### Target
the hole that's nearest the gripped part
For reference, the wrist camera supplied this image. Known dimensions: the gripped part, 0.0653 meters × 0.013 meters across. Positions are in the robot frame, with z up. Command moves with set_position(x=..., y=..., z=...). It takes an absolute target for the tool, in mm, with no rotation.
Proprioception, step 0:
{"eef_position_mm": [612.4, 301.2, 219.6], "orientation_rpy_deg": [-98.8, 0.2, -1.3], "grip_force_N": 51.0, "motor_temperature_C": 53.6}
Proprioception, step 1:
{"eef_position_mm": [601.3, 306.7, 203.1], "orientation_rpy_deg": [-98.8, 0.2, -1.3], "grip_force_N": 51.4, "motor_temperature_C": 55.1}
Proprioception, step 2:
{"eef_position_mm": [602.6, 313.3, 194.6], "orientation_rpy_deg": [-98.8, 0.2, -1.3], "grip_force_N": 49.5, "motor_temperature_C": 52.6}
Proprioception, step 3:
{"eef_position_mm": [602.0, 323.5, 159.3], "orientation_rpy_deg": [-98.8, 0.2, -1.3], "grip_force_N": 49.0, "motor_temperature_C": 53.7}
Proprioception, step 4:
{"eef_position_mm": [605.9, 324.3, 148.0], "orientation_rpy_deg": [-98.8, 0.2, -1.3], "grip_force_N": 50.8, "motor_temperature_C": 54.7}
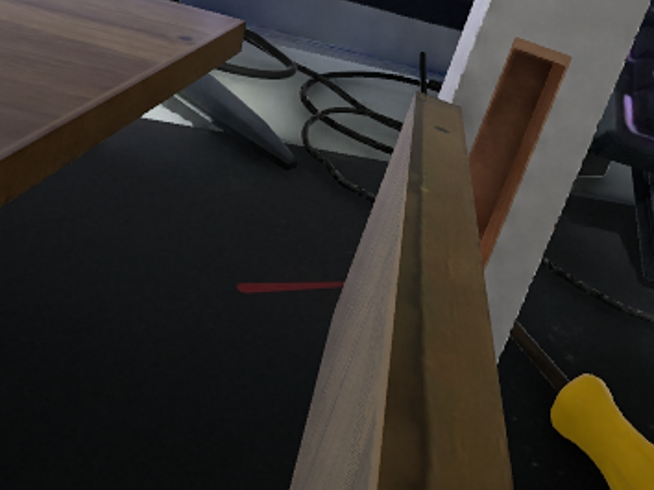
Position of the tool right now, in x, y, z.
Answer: [605.9, 324.3, 148.0]
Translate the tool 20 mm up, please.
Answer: set_position(x=605.9, y=324.3, z=168.0)
